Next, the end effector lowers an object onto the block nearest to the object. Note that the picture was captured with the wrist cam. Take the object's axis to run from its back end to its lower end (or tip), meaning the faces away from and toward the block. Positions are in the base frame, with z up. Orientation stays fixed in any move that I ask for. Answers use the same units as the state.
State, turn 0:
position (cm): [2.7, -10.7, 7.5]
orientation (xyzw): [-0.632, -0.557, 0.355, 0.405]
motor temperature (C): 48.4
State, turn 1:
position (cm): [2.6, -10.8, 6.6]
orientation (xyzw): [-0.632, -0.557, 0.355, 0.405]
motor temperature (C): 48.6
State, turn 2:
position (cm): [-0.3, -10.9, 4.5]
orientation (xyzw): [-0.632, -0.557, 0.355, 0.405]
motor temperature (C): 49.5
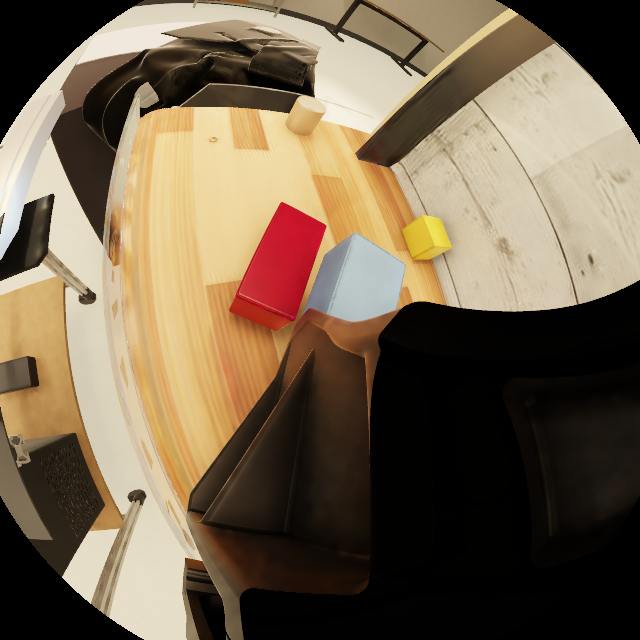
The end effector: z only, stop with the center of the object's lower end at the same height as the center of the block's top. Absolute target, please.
[-0.3, -10.9, 3.9]

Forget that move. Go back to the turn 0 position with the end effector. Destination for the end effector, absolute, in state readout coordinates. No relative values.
[2.7, -10.7, 7.5]

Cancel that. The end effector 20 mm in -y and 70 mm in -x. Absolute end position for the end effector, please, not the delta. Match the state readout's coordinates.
[-7.3, -12.9, 4.5]
